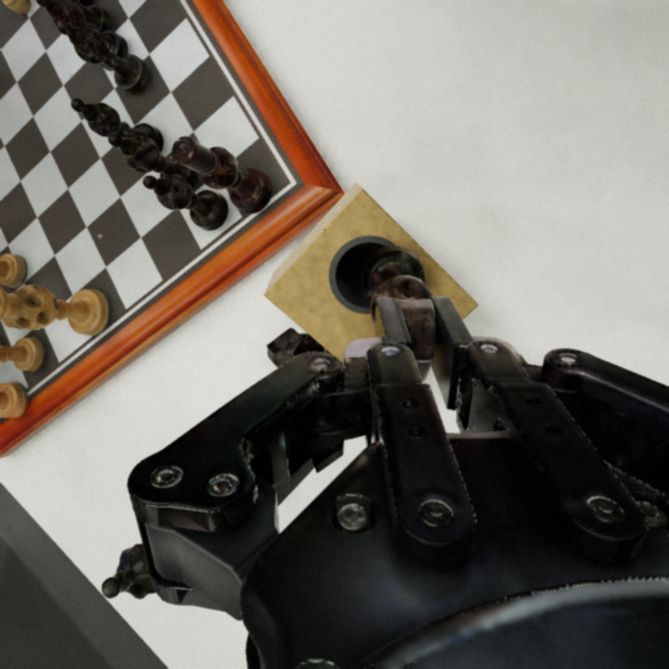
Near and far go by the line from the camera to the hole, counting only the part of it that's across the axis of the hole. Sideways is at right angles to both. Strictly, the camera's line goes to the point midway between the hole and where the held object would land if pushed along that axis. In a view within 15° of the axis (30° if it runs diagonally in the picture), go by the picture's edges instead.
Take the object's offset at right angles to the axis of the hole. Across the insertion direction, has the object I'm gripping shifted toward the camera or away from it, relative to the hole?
It has shifted away from the camera.
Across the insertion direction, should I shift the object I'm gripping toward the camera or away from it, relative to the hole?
I should shift it toward the camera.
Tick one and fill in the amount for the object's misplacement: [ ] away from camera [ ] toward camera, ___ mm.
Away from camera, 4.4 mm
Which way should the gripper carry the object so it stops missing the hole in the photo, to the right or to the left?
It should carry it to the left.
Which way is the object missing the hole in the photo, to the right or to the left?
It's missing it to the right.
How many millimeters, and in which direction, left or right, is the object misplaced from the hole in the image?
9.5 mm, right
